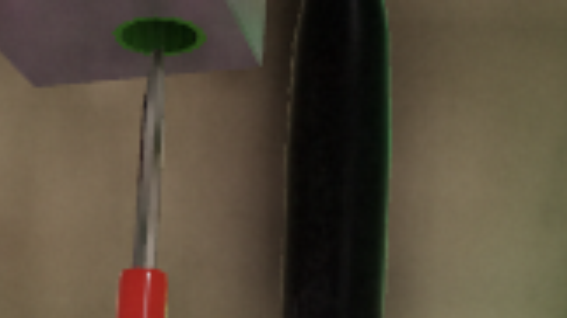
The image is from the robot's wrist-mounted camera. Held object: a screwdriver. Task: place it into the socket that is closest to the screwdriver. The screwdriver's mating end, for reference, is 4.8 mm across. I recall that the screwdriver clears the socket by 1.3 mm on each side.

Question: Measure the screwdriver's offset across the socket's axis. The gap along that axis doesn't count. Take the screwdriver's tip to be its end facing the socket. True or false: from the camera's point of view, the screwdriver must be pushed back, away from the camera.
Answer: False
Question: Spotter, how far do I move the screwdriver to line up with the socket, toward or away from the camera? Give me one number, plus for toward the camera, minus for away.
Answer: +3 mm
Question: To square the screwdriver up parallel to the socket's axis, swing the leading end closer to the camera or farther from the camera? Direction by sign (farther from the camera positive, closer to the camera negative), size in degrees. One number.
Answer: -1
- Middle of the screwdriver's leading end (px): [158, 49]
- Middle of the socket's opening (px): [159, 36]
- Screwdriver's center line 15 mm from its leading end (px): [148, 201]
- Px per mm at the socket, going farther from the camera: 4.6
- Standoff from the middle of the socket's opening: 0 mm
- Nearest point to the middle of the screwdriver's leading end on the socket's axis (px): [159, 37]
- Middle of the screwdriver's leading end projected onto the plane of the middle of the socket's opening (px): [158, 48]
